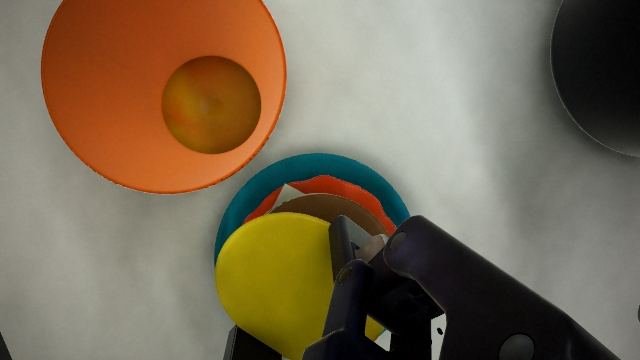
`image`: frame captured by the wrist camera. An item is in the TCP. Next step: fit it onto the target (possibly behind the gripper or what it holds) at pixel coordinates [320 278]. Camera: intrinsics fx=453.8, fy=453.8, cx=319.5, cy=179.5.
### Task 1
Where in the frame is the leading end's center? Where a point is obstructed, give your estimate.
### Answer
[302, 289]
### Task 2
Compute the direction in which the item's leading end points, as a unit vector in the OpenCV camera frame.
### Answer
[-0.05, -0.31, 0.95]
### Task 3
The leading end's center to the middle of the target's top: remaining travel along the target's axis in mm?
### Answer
Hard to tell when looking along the axis: probably 2 to 22 mm. A side view would settle it.
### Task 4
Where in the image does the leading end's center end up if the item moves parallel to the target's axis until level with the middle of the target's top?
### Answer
[301, 278]
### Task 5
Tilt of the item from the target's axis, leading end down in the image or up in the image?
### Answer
Up
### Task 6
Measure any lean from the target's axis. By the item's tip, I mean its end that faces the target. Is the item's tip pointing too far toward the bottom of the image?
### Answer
No
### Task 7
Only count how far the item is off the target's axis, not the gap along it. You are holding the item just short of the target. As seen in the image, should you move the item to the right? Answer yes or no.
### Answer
Yes
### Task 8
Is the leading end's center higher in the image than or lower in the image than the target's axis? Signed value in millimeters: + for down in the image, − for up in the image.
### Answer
0
